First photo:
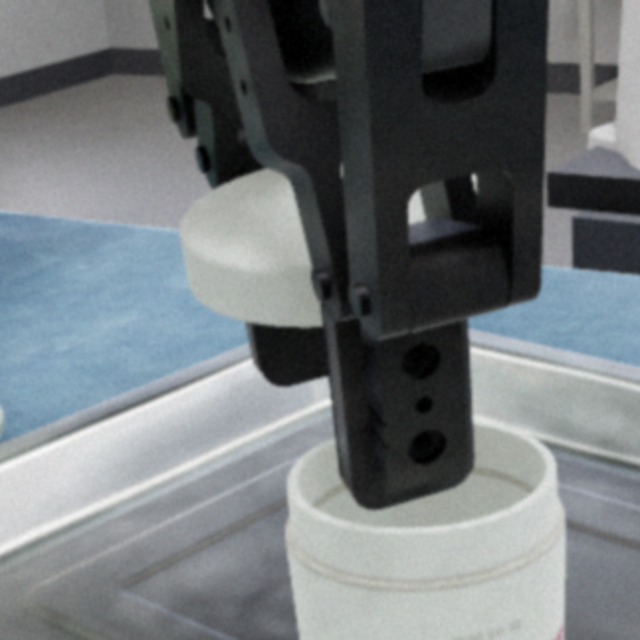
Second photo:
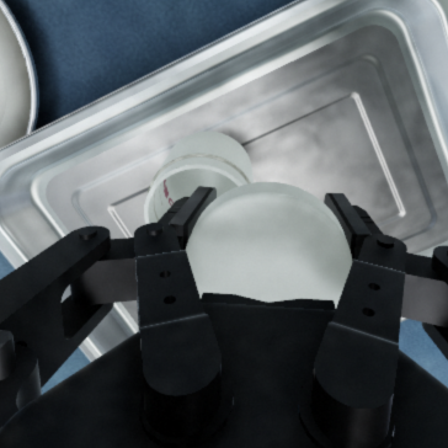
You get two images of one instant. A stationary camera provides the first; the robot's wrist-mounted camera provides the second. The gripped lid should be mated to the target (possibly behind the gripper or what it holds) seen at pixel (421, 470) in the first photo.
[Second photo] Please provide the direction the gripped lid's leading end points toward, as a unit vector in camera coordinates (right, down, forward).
[0.05, -0.23, 0.97]
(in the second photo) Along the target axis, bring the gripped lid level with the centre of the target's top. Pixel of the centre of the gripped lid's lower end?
[263, 211]
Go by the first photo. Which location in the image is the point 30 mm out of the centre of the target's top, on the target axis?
[409, 299]
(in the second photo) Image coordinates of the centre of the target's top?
[199, 215]
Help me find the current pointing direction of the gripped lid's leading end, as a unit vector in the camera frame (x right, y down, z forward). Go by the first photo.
[0.08, 0.85, 0.51]
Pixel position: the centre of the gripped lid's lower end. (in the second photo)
[267, 255]
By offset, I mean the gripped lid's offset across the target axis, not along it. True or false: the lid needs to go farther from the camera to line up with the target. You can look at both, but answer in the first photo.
False
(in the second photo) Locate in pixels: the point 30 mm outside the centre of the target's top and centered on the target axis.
[188, 260]
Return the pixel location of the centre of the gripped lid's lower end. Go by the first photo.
[341, 261]
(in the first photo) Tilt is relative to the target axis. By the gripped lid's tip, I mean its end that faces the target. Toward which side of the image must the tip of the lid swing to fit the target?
Left
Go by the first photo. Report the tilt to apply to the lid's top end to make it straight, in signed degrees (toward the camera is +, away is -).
-5.7°
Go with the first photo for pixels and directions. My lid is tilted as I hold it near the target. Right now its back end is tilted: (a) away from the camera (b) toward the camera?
b
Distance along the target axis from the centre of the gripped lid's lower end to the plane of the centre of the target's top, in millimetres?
29.8 mm
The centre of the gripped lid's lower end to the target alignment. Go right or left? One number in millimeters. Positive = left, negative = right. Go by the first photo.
-10.7
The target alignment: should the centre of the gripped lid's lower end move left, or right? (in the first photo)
Right
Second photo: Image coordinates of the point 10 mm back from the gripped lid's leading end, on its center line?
[267, 273]
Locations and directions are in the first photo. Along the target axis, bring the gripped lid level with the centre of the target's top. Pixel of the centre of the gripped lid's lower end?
[355, 419]
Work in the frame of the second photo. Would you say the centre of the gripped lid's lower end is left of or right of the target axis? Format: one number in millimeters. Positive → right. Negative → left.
26.4
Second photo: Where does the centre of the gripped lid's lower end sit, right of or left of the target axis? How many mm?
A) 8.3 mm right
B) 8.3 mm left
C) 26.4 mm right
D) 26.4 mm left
C
